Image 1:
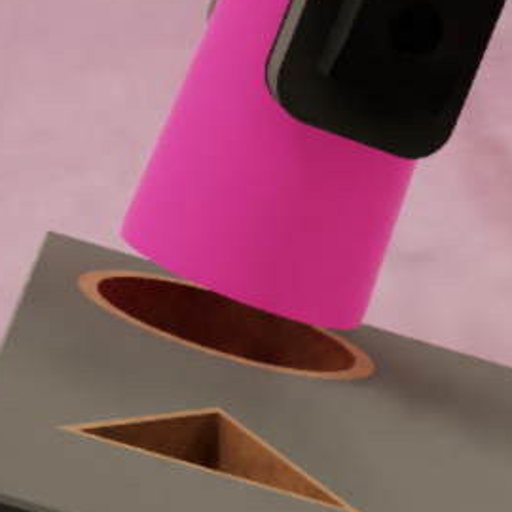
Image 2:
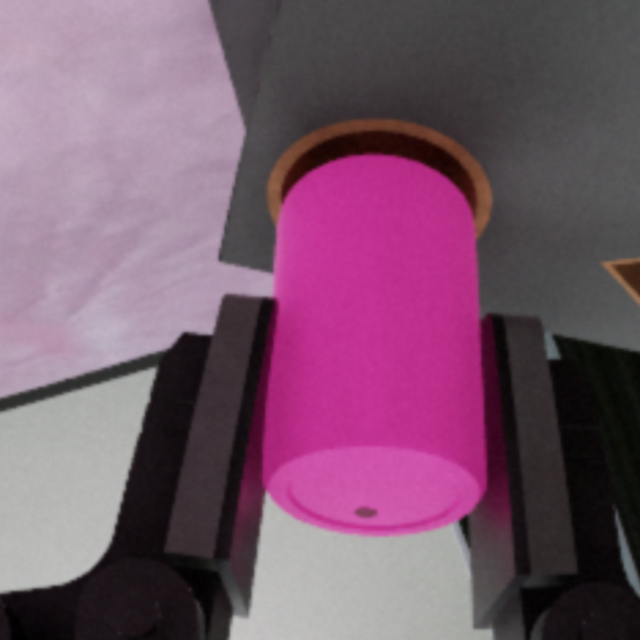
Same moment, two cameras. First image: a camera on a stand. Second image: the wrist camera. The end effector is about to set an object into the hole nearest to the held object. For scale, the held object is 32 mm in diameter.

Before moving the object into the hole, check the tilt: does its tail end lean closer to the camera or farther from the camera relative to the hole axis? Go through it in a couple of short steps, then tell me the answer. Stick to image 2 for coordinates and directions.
Leading end at [376, 231]
30 mm back along its center line: [370, 383]
If it were straight, that would be at [368, 392]
The difference has a component of 8.6 px closer to the camera
At about 3.63 px/mm, that's 8.6 / 3.63 = 2.4 mm
Its tail end leans asin(2.4 / 30) = 5° that way, so its leading end points farther from the camera
=> closer
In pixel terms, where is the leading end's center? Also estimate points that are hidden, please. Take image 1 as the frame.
[240, 276]
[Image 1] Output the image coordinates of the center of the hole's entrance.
[227, 323]
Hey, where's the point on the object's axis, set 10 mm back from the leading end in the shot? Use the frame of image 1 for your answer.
[270, 201]
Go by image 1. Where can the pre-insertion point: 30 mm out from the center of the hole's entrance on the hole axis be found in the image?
[298, 88]
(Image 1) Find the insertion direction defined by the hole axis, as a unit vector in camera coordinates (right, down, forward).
[-0.29, 0.93, 0.22]
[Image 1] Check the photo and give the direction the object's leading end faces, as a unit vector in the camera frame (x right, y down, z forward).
[-0.37, 0.91, 0.20]
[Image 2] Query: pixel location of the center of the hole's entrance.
[378, 206]
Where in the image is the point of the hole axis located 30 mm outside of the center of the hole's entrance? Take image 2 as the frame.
[371, 356]
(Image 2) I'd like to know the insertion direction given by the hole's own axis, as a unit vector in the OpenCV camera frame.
[0.02, -0.77, 0.64]
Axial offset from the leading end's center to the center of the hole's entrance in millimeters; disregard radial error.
6.0 mm
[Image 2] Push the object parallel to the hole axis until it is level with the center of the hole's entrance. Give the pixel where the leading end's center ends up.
[377, 206]
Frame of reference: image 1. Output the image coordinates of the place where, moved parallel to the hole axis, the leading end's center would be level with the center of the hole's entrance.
[226, 322]
